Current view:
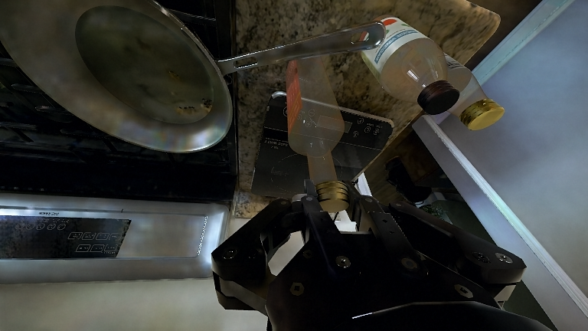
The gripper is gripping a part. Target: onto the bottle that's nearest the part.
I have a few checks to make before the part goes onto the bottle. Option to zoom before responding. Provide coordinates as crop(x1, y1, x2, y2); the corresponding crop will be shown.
crop(290, 160, 390, 260)
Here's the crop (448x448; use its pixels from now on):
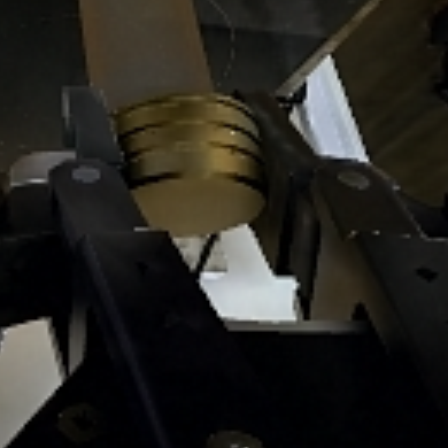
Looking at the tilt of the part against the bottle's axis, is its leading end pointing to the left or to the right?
Right
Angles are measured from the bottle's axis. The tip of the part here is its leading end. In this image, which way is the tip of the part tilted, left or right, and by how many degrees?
Right, 4 degrees
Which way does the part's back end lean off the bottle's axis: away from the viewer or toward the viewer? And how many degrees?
1° away
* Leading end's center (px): x=175, y=130
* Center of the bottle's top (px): x=153, y=108
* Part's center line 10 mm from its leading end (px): x=181, y=177
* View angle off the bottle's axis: 60°
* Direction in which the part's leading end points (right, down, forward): [0.01, -0.82, 0.58]
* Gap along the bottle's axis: 5.7 mm
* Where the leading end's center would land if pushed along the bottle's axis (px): x=170, y=105
